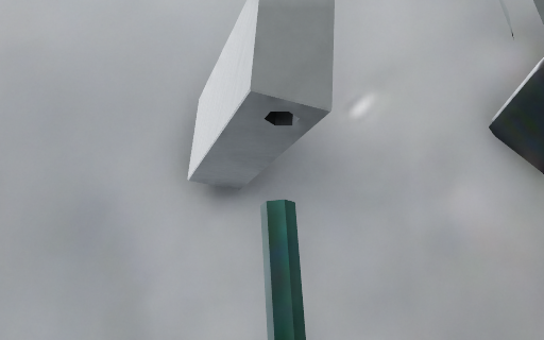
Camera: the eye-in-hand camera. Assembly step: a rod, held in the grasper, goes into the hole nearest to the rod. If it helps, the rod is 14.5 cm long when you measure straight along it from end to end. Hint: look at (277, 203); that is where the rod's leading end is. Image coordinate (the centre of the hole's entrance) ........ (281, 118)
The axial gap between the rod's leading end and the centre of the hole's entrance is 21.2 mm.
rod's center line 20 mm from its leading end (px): (283, 295)
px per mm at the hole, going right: 4.1
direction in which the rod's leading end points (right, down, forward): [-0.06, -0.95, 0.31]
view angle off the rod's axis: 77 deg
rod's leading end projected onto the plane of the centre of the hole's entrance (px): (283, 119)
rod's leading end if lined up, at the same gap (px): (275, 203)
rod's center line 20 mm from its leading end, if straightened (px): (271, 295)
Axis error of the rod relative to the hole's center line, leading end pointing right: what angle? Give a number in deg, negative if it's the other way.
-7
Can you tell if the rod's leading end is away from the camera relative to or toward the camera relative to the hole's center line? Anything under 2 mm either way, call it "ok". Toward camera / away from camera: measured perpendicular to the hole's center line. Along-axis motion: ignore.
ok
